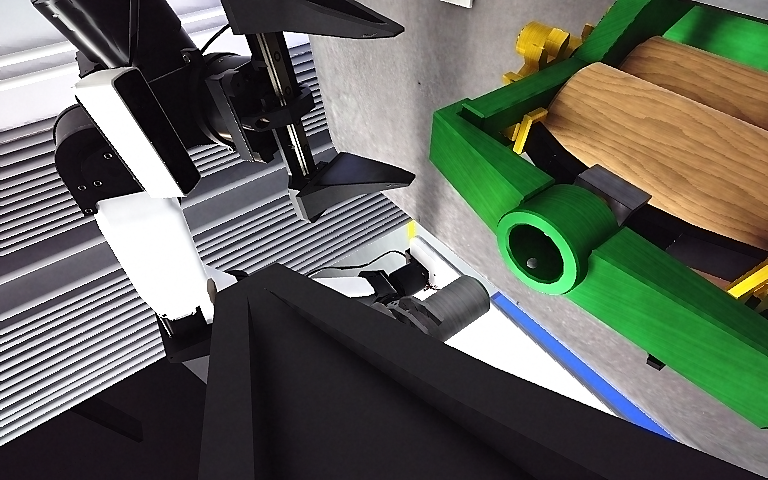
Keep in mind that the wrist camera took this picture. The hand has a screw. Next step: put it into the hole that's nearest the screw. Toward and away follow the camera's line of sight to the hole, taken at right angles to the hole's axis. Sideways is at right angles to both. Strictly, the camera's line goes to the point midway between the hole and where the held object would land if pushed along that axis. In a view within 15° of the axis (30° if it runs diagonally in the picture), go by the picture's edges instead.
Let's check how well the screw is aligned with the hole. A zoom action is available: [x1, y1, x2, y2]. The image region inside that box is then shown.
[390, 130, 650, 390]
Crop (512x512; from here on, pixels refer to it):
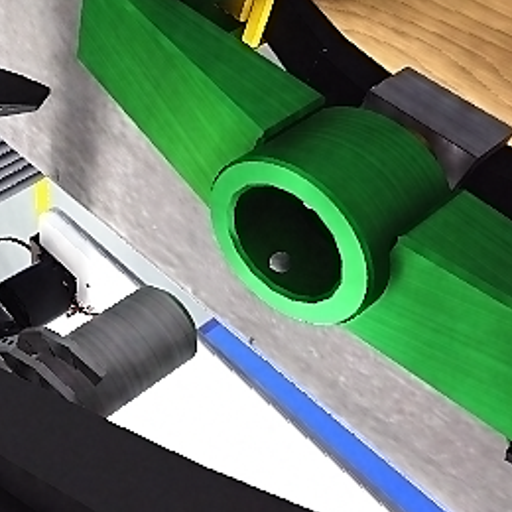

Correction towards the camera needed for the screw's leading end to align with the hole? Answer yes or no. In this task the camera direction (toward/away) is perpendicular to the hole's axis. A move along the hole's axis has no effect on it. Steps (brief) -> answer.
Leading end at x=173, y=317, hole at x=280, y=244
Gap along the axis ≈ 24.5 mm
Pushed straight in, it lands at x=290, y=236
Its miss has a component of 12.2 px towards the camera
Scale that way ≈ 4.23 px/mm
Offset = 12.2 / 4.23 = 2.9 mm
Final answer: No
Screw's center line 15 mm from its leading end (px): x=90, y=372
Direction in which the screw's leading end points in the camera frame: [0.83, -0.45, 0.32]
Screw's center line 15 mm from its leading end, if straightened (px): x=91, y=373
